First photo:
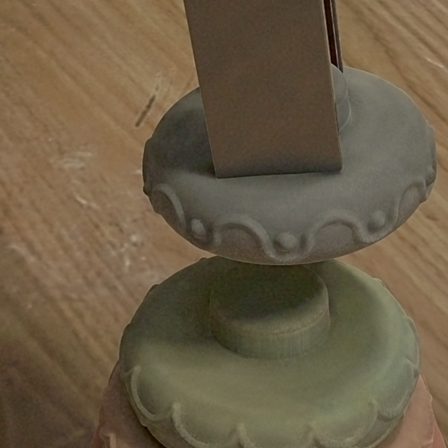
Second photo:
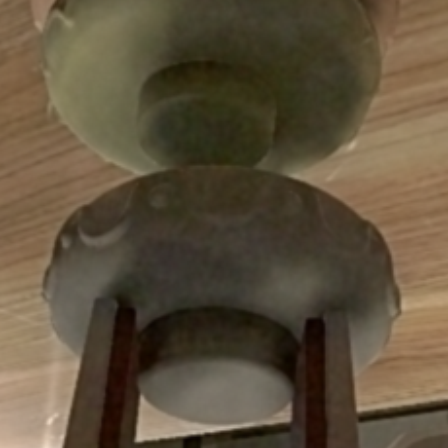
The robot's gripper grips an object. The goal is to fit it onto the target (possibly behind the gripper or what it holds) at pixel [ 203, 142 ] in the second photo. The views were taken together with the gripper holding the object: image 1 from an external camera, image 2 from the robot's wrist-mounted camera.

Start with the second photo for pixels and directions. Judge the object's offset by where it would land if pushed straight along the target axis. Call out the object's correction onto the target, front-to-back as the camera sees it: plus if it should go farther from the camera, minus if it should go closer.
-5 mm
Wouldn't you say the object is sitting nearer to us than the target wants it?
No
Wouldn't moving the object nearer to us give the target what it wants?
Yes
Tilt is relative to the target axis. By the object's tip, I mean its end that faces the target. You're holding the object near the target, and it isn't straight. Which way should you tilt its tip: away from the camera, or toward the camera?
toward
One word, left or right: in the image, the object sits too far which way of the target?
right
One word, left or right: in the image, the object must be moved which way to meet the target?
left
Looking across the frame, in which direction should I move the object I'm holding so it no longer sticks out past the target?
To the left.
